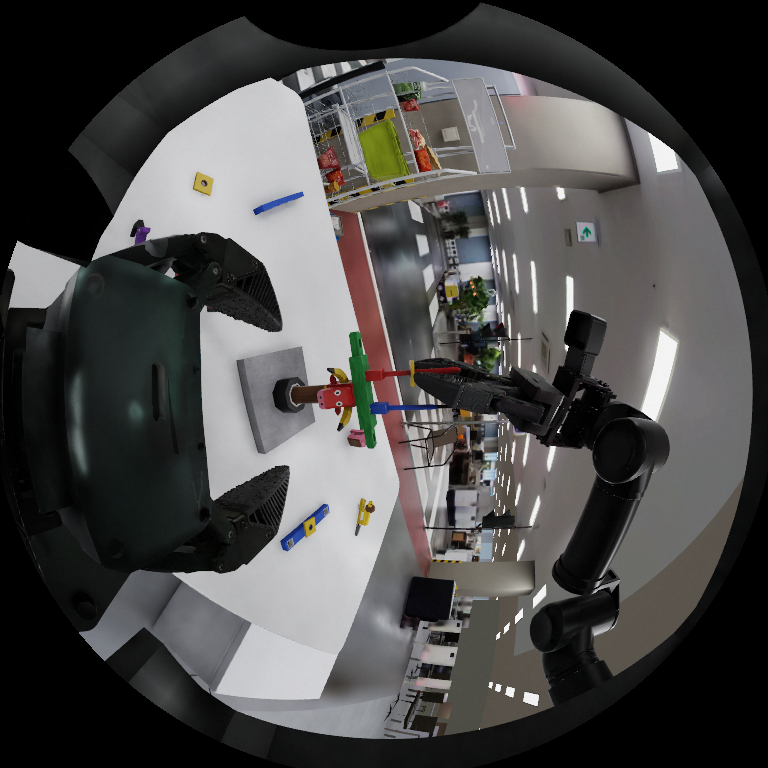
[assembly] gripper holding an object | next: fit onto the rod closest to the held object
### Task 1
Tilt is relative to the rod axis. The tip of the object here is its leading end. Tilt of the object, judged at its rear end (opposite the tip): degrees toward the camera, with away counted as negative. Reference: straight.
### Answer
-18°

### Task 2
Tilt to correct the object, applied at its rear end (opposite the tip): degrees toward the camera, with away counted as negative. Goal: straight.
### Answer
18°

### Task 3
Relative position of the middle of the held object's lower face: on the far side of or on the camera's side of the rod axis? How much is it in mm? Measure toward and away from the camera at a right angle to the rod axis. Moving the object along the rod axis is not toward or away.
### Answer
Hard to tell from this view: probably between 8 mm to the camera's side and 6 mm to the far side. A closer look or another angle would help.

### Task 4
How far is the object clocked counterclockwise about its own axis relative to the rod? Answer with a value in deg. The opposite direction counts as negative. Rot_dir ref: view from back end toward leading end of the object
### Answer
-11

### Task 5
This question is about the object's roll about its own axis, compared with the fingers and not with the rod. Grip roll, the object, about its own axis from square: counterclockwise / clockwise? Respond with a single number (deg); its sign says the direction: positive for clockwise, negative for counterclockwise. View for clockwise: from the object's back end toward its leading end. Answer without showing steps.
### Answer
19
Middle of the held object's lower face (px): (410, 373)
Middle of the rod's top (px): (383, 374)
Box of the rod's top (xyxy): [380, 368, 385, 381]
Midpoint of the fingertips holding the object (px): (411, 372)
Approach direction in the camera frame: [-0.94, 0.05, 0.34]
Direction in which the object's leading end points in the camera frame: [-1.00, 0.03, 0.04]
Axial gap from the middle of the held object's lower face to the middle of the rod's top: 32 mm
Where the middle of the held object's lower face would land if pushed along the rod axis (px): (382, 374)
